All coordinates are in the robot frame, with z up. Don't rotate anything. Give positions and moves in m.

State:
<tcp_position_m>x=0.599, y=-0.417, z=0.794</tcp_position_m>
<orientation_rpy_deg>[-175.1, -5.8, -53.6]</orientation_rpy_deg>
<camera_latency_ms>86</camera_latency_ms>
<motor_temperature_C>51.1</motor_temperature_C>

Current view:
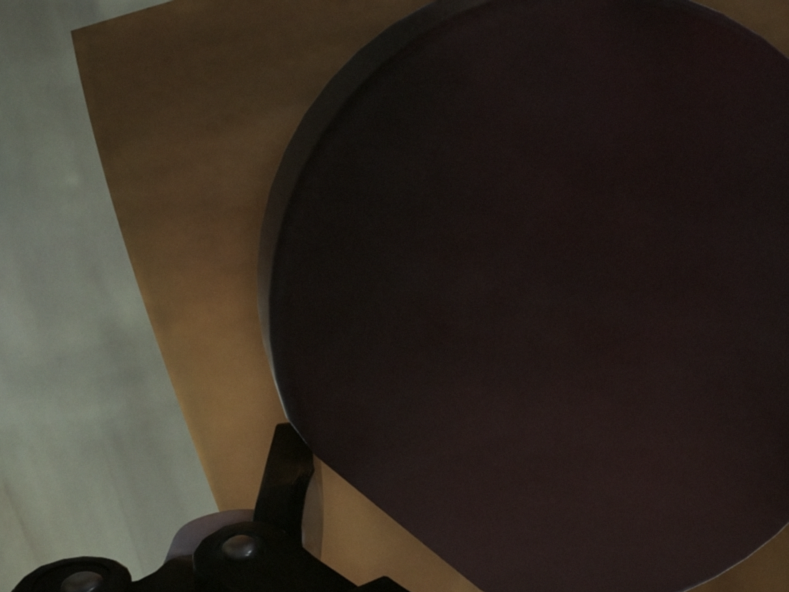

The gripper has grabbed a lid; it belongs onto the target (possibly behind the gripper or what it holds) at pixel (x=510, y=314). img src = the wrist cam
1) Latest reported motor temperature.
51.1 C
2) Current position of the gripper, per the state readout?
x=0.599, y=-0.417, z=0.794
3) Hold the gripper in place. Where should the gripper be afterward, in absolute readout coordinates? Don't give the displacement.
x=0.599, y=-0.417, z=0.794
